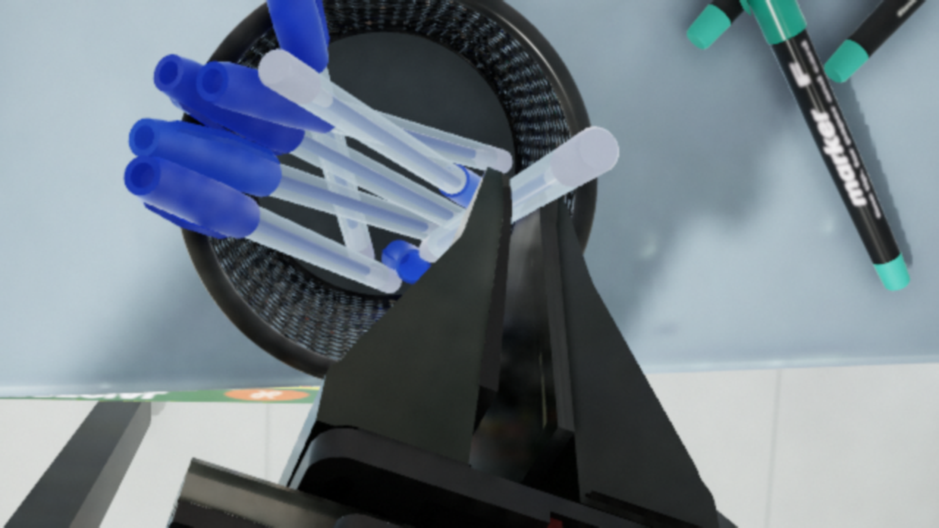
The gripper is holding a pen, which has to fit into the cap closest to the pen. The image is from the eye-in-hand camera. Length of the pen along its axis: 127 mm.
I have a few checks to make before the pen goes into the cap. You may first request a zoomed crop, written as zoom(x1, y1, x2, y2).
zoom(360, 180, 510, 330)
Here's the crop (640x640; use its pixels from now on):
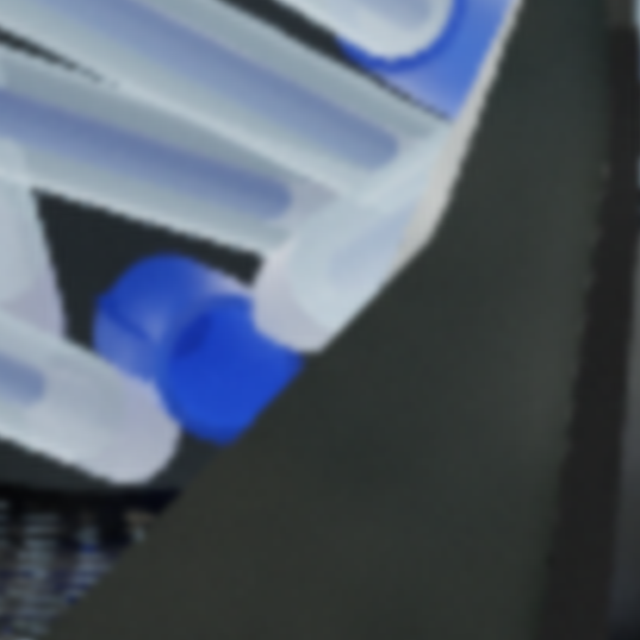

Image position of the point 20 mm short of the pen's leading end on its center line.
(331, 280)

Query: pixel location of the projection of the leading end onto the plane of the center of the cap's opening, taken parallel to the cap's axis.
(254, 324)

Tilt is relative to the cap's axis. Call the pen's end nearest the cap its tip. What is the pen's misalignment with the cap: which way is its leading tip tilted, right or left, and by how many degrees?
Left, 6 degrees

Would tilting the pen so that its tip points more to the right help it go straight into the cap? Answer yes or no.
yes

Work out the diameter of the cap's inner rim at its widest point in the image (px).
121 px

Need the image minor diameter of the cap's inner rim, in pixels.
117 px

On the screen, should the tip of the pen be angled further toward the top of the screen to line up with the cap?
Yes

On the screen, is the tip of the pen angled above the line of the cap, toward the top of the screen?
No

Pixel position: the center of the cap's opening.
(228, 368)

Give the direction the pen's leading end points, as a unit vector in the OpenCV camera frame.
[-0.26, 0.13, 0.96]

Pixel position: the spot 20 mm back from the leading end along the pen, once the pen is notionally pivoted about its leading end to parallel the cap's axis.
(299, 358)

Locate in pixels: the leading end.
(257, 326)

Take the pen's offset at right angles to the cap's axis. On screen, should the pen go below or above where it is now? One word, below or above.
below

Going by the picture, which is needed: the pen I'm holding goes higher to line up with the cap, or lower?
lower

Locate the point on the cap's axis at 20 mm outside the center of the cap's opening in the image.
(267, 402)
